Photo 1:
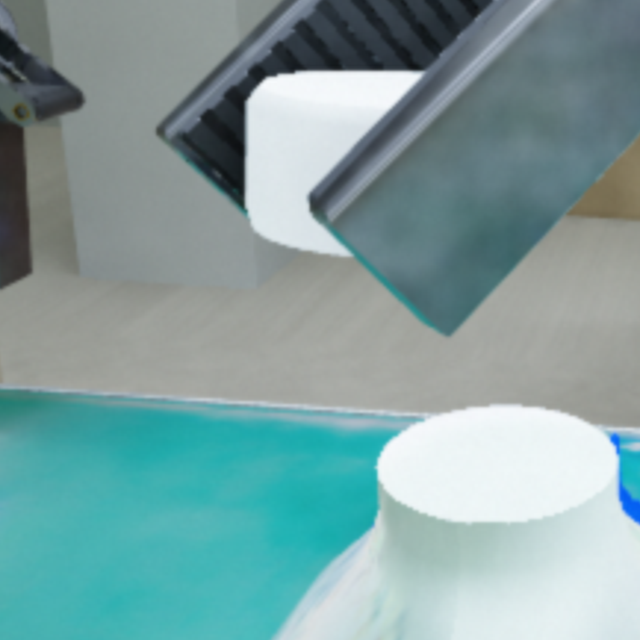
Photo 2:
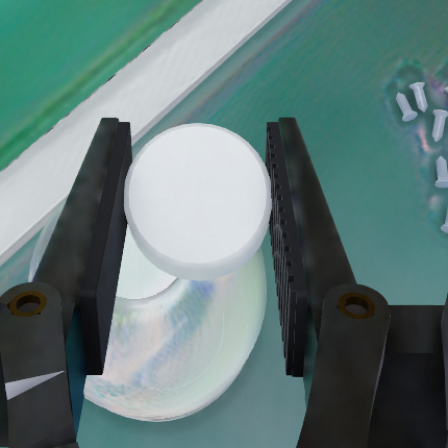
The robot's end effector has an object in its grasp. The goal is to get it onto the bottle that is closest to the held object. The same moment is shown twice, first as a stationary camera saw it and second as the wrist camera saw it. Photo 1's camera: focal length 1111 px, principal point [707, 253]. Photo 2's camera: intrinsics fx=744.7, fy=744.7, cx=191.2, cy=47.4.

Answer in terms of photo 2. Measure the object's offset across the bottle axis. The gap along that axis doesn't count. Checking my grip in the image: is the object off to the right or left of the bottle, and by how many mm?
Right, 18.8 mm

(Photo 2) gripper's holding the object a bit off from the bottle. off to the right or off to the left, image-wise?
to the right

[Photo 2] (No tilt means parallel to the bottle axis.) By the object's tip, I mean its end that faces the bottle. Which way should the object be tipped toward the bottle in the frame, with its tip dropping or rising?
dropping

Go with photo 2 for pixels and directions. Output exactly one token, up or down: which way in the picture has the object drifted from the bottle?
up

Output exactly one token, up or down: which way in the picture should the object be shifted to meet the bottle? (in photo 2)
down

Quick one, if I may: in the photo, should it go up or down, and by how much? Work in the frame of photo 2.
Down, 3.1 mm
